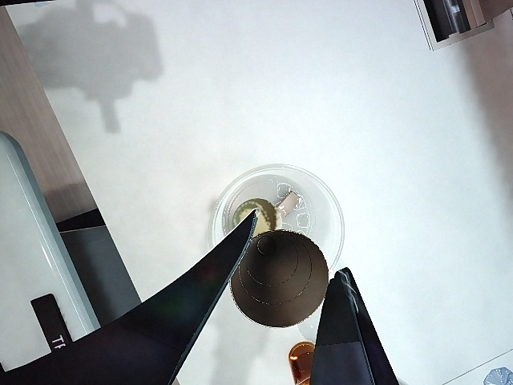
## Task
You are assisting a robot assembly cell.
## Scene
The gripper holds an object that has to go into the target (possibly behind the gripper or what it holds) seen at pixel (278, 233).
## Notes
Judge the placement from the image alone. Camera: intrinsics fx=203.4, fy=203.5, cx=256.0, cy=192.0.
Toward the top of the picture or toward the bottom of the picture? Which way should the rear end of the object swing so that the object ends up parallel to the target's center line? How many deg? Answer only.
0°
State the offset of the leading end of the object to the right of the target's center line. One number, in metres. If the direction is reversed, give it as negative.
-0.0245
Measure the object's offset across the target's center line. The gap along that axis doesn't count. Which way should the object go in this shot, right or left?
It should go right.
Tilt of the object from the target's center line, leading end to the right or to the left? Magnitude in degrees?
0°
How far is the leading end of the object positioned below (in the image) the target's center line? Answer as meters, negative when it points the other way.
-0.0133
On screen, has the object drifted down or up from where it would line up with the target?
Up
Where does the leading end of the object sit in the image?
[257, 223]
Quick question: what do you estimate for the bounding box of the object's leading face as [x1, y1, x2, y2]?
[231, 198, 281, 248]
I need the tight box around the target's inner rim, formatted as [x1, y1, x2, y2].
[212, 167, 341, 297]
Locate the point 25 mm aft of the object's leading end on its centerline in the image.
[259, 228]
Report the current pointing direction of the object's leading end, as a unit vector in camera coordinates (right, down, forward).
[-0.08, -0.05, 1.00]
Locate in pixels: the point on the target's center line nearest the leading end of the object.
[280, 235]
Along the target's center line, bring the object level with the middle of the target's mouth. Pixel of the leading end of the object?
[256, 221]
